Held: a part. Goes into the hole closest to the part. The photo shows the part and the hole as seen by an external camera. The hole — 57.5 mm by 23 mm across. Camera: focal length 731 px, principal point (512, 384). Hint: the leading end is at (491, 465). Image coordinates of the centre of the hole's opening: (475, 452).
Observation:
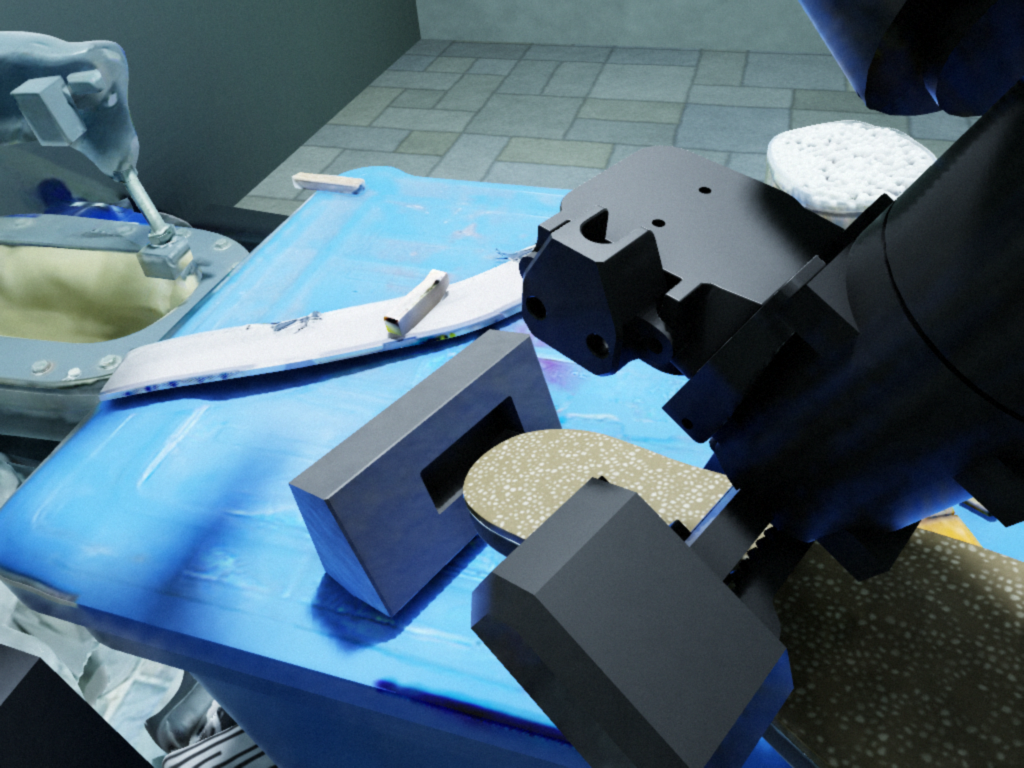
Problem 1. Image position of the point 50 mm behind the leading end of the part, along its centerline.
(574, 508)
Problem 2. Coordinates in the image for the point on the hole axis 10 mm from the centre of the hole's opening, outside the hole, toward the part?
(491, 457)
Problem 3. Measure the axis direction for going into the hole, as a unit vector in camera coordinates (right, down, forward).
[-0.70, -0.13, 0.70]
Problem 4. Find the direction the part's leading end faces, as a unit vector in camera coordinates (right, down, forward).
[-0.68, -0.26, 0.69]
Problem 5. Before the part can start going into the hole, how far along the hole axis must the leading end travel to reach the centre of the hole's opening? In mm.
1.1 mm
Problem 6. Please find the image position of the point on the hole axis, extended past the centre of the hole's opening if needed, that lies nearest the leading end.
(477, 453)
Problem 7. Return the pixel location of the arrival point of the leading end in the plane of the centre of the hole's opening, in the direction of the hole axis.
(489, 465)
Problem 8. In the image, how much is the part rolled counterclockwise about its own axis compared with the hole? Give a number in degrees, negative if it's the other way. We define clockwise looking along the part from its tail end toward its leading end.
-1
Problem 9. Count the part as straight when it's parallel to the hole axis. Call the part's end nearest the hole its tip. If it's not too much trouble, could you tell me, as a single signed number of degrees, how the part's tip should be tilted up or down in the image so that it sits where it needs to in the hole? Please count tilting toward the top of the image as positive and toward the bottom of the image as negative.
-7°
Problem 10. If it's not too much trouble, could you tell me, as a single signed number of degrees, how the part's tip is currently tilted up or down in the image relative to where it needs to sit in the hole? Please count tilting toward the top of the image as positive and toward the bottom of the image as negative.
+7°
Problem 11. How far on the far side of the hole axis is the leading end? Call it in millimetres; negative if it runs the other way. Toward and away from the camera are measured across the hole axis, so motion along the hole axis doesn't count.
10.2
